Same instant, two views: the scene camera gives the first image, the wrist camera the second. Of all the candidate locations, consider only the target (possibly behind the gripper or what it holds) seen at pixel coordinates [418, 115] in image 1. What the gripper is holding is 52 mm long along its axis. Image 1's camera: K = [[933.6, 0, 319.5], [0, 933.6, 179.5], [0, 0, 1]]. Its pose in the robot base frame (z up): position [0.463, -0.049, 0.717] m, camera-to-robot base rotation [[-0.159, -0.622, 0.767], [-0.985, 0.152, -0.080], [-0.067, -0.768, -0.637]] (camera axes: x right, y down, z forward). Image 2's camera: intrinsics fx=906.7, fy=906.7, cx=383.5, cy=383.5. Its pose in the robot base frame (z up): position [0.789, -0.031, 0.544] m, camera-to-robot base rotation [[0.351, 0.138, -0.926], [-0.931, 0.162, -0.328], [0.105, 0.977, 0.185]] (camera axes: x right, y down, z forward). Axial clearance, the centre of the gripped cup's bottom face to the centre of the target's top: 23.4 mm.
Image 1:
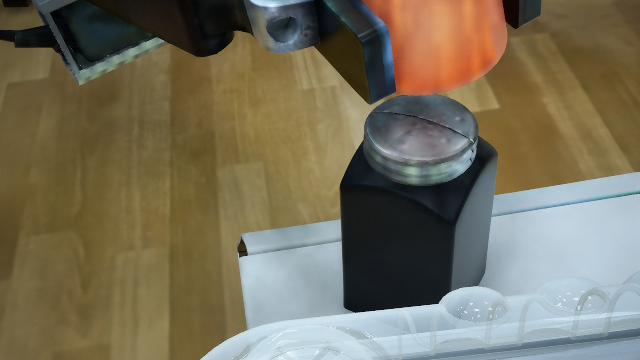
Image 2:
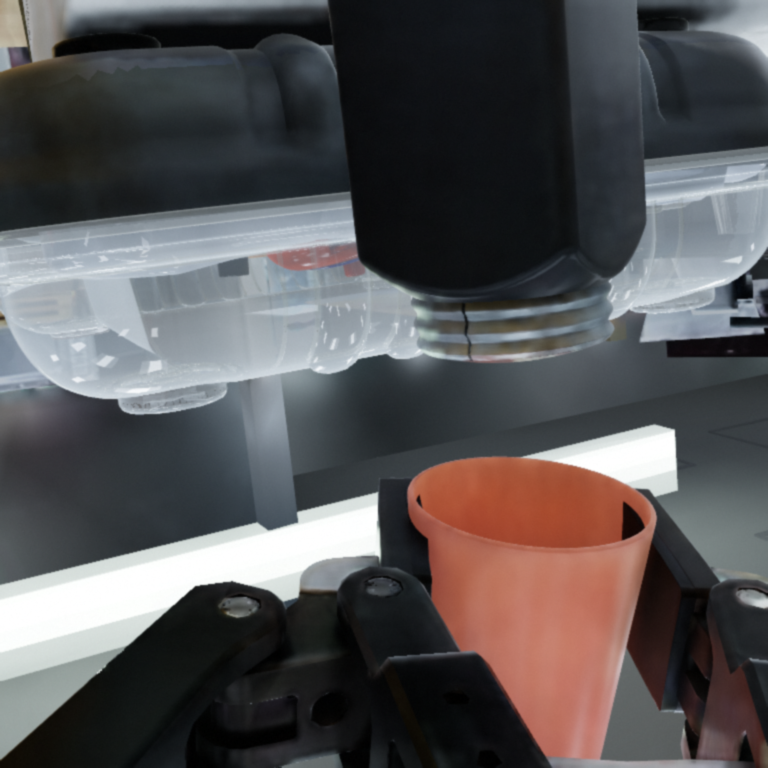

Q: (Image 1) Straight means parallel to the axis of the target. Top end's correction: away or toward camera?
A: away
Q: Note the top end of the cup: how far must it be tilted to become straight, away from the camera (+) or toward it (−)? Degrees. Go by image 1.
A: 7°
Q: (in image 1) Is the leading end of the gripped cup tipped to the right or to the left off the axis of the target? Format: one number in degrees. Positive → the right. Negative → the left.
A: 5
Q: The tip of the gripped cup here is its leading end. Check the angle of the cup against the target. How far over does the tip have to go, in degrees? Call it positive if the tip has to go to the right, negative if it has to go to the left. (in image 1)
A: -5°
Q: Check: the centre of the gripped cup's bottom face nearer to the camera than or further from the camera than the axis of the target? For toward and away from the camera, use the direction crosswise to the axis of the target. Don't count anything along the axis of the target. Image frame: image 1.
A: nearer
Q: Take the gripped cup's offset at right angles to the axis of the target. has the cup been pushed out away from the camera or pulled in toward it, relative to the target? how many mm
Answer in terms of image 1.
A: pulled in toward the camera, 1 mm
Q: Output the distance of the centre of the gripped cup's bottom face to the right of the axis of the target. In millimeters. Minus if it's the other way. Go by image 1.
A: 2
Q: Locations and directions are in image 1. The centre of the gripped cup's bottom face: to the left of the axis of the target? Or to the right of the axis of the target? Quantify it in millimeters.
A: right, 2 mm
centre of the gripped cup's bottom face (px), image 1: (424, 42)
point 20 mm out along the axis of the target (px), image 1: (418, 51)
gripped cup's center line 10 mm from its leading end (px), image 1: (421, 10)
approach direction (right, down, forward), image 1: [0.07, 0.77, 0.64]
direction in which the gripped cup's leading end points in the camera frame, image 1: [0.16, 0.68, 0.72]
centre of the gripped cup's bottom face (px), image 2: (530, 494)
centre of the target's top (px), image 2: (516, 357)
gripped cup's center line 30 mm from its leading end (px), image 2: (516, 658)
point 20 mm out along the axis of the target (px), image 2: (526, 478)
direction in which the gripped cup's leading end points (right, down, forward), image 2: [0.04, -0.97, -0.24]
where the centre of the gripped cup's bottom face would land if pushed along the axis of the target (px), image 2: (519, 355)
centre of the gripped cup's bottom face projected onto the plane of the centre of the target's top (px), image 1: (424, 117)
